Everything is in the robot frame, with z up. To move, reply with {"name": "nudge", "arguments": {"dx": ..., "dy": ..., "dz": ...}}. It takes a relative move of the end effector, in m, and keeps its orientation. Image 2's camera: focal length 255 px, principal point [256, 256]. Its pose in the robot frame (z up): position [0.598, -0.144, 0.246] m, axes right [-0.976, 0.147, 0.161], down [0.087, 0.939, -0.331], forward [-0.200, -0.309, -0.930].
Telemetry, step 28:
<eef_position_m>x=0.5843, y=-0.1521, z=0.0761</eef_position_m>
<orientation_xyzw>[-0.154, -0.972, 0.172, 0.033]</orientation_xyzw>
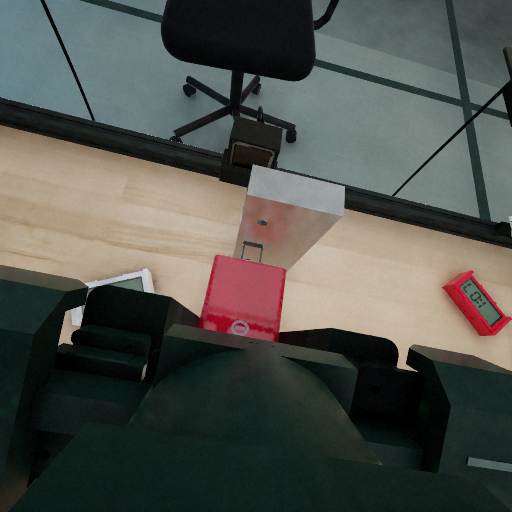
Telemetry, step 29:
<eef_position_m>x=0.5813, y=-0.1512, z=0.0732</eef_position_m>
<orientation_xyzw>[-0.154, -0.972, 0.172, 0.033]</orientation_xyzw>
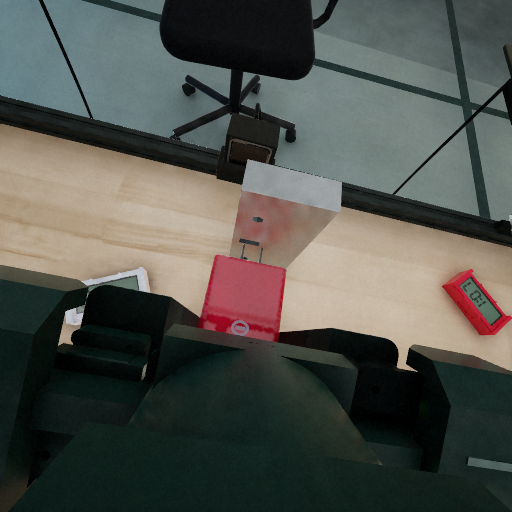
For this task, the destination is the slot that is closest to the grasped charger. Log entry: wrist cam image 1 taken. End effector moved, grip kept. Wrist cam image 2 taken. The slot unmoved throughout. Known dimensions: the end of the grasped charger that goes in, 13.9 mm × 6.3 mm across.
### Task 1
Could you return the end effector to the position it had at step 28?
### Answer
{"name": "nudge", "arguments": {"dx": 0.0030, "dy": -0.0009, "dz": 0.0029}}
